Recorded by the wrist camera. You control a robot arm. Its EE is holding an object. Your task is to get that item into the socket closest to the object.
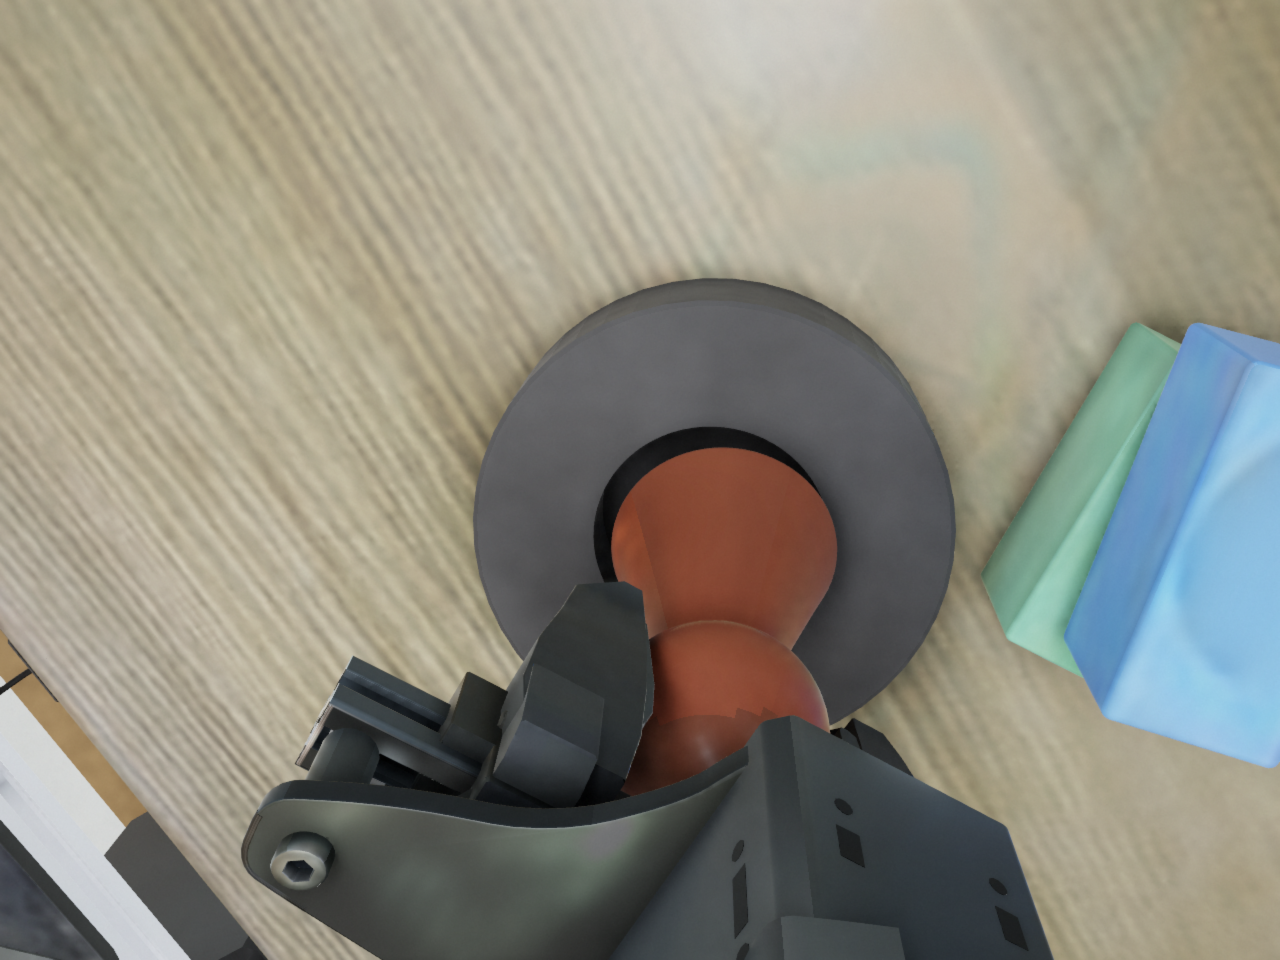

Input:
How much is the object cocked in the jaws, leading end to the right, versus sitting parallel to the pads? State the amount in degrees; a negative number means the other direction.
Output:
0.5
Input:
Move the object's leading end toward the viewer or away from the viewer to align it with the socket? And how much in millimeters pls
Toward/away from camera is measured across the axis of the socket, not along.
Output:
0 mm
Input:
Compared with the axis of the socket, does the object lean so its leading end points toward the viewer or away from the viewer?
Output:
Toward
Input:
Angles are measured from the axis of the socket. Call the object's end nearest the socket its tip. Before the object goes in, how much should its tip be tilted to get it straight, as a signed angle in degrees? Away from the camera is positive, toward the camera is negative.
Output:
+6.5°
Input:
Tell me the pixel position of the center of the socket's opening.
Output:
[710, 540]
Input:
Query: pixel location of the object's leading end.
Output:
[723, 547]
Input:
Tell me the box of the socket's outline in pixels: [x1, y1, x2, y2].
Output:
[593, 427, 828, 646]
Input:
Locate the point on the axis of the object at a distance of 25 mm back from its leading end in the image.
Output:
[719, 619]
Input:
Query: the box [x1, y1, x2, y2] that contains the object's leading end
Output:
[612, 445, 835, 642]
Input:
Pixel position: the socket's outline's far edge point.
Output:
[703, 647]
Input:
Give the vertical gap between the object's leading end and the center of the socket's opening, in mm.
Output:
4
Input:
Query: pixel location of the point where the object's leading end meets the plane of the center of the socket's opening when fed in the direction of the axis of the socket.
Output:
[724, 538]
